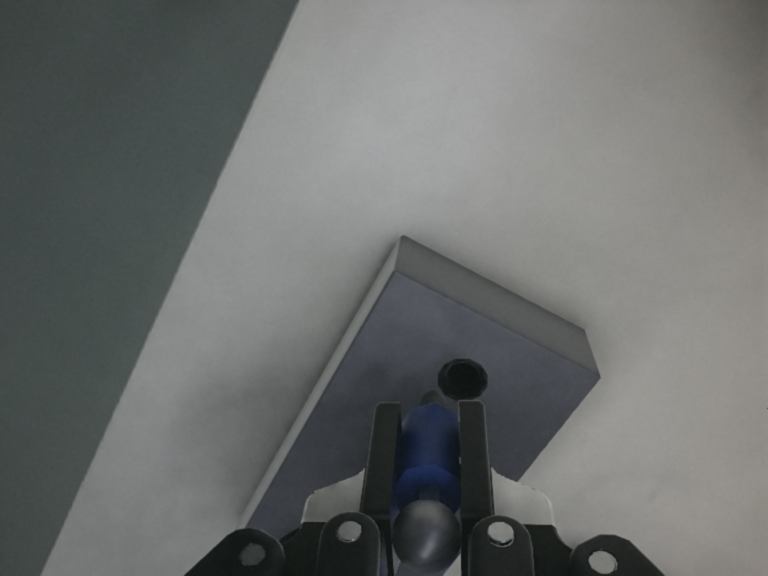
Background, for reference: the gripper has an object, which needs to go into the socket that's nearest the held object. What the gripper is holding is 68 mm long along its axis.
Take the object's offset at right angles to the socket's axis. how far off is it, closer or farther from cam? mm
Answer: farther, 1.6 mm

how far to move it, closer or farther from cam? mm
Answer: closer, 1.6 mm

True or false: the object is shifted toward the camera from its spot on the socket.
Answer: False

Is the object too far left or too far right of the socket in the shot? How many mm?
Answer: Left, 8.7 mm

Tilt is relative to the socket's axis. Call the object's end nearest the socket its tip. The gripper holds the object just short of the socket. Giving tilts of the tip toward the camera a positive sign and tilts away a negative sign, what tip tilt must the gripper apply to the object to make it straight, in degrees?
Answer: +5°
